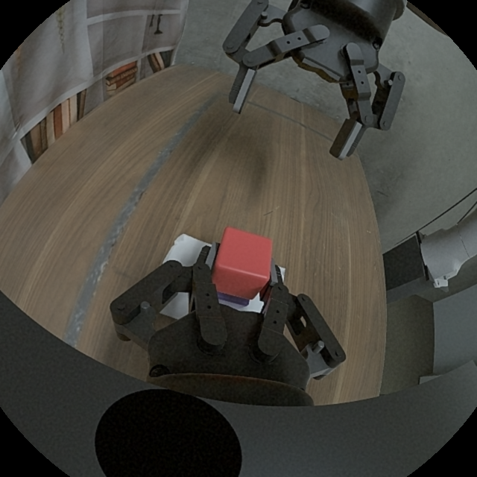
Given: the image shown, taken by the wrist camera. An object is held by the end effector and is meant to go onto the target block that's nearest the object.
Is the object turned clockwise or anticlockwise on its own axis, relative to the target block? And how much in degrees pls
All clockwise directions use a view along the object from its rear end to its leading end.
0 degrees

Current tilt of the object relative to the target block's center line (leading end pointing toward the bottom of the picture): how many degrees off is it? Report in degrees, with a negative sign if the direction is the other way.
+12

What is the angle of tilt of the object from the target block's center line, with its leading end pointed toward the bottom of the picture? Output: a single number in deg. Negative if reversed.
+12

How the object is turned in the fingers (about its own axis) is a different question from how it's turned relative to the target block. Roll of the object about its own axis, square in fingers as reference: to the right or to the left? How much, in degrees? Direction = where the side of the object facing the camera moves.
0 degrees

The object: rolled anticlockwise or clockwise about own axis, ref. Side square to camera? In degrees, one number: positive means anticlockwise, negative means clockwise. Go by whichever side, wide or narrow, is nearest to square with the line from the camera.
+12

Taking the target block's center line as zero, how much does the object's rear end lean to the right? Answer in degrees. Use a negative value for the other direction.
-2

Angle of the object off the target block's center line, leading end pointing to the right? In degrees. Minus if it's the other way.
+2
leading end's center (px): (234, 276)
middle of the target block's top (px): (233, 281)
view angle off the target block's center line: 21 degrees
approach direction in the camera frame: [-0.28, 0.44, 0.85]
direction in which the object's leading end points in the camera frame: [-0.24, 0.62, 0.74]
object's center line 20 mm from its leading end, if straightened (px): (240, 269)
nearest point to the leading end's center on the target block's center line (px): (237, 277)
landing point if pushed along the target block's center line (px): (230, 280)
